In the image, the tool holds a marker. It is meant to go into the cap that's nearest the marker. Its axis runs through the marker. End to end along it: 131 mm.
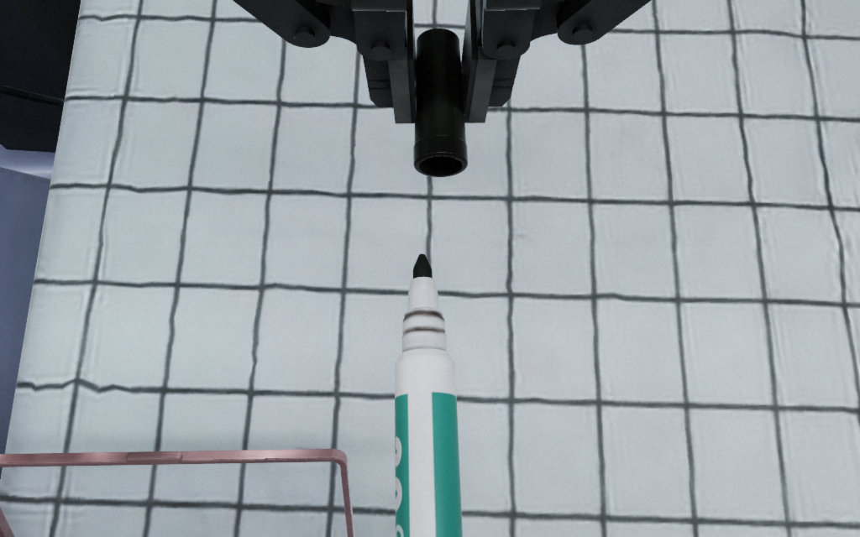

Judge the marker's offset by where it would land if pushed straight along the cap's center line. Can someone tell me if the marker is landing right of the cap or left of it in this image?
It's landing left of it.
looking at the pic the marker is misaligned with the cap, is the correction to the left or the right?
to the right
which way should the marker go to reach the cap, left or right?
right
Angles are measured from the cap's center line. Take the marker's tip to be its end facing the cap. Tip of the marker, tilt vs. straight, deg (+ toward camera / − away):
-4.2°
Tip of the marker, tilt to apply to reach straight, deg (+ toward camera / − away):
4.2°
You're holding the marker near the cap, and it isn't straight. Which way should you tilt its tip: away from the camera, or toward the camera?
toward
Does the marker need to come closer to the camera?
No.
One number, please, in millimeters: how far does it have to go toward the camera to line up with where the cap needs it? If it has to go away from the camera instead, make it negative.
-2 mm
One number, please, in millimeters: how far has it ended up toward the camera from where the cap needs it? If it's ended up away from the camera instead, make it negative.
+2 mm
